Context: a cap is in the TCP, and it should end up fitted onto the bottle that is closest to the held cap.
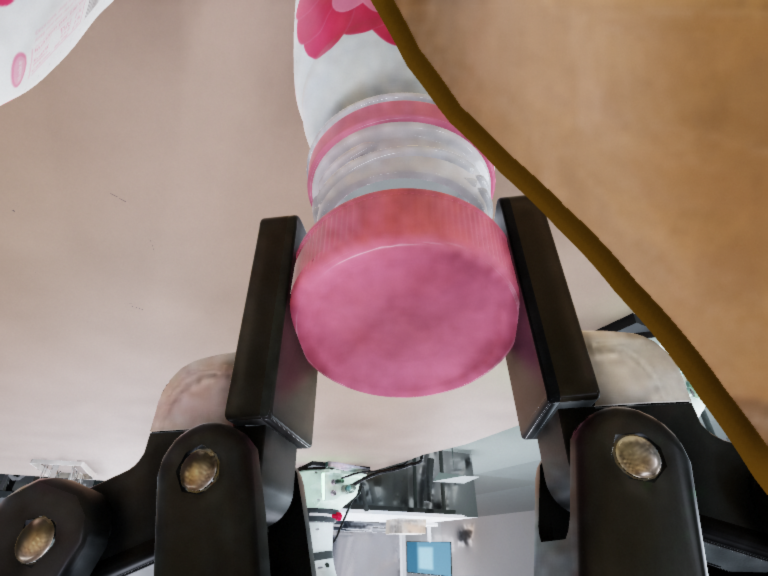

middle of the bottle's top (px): [402, 236]
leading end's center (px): [403, 286]
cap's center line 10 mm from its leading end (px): [404, 325]
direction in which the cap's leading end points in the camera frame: [0.01, -0.67, 0.75]
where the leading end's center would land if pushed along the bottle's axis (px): [401, 234]

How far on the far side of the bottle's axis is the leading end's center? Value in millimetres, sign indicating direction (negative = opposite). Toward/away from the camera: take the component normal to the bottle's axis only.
-0.4

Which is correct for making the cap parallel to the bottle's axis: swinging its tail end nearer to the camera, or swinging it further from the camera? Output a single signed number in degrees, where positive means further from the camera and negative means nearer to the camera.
15.5

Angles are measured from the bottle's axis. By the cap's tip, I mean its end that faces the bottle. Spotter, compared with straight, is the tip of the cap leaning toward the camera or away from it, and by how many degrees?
Away from the camera, 15.5°
